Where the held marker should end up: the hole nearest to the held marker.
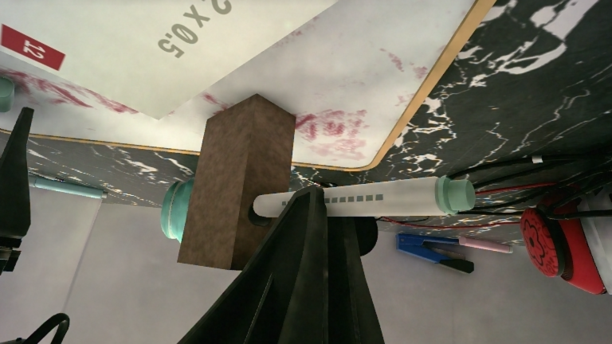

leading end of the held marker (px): (263, 206)
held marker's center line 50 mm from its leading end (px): (343, 201)
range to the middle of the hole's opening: 14.6 cm
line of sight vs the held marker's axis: 35 degrees
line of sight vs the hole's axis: 39 degrees
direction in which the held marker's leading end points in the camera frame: [-0.69, 0.12, 0.71]
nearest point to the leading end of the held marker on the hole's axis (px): (267, 213)
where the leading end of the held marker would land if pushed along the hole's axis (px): (256, 207)
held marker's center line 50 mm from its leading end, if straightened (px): (349, 197)
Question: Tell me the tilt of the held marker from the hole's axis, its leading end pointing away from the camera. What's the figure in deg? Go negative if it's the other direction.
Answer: +5
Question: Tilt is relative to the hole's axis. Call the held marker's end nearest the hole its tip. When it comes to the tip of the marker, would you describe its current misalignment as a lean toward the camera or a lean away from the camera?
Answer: Away
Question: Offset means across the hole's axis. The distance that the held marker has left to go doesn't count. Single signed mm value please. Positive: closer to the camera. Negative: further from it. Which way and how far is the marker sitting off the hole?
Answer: 2.5
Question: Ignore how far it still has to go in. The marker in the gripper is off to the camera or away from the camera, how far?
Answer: To the camera, 2.5 mm.
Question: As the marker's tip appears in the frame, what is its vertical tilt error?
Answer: Tip tilted up
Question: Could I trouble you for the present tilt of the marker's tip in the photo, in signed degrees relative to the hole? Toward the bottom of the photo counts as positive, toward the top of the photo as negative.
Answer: -2°
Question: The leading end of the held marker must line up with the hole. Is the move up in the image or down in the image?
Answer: down
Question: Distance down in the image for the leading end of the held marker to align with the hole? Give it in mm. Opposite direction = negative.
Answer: +3.8
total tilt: 5 degrees
